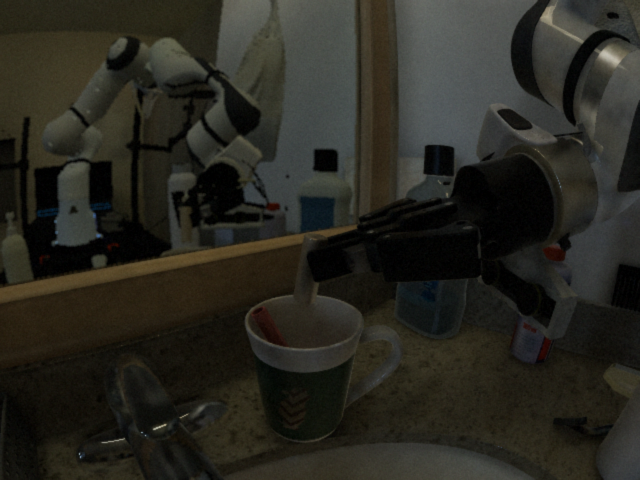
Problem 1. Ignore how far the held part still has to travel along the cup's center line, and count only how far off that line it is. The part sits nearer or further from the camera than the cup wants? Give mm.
Nearer, 4.0 mm.
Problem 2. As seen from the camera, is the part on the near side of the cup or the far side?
near
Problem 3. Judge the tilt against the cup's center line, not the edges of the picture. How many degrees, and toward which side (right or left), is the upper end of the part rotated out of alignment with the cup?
9° to the right
